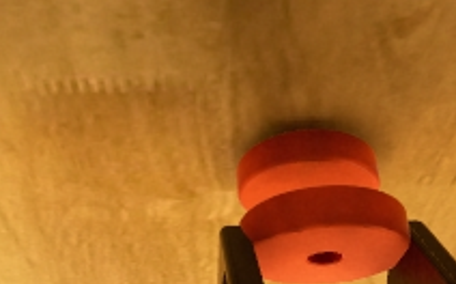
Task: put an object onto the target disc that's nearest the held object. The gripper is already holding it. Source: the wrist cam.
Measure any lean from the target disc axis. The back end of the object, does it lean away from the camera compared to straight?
Yes
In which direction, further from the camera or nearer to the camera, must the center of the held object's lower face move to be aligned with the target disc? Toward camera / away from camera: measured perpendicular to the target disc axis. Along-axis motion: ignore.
Further
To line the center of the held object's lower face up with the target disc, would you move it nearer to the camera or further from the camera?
Further
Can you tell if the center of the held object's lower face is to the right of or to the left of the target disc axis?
Right
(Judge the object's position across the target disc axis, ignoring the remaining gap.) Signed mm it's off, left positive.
-2.2 mm
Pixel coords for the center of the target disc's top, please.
x=308, y=195
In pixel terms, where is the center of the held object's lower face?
x=320, y=219
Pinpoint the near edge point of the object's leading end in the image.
x=316, y=183
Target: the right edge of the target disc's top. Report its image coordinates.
x=381, y=188
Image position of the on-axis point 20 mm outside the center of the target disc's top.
x=316, y=265
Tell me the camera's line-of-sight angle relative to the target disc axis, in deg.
62
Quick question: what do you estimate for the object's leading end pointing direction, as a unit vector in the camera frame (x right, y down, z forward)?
[-0.01, -0.89, 0.46]
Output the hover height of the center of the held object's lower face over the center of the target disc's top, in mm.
18.1
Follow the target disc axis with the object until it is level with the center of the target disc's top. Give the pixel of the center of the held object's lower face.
x=312, y=152
